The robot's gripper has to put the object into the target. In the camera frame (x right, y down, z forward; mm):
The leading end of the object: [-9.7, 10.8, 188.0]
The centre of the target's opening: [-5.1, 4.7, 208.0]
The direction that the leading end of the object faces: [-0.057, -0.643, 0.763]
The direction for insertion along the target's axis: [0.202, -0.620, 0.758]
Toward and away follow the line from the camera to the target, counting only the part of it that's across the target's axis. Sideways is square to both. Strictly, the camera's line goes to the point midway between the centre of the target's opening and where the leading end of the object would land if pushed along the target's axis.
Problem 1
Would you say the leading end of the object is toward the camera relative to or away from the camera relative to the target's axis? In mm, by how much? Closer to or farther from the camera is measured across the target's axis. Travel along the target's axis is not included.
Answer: toward, 8 mm

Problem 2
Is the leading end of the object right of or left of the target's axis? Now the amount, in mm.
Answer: left, 3 mm

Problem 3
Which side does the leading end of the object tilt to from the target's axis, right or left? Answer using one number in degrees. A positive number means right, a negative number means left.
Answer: -14.6
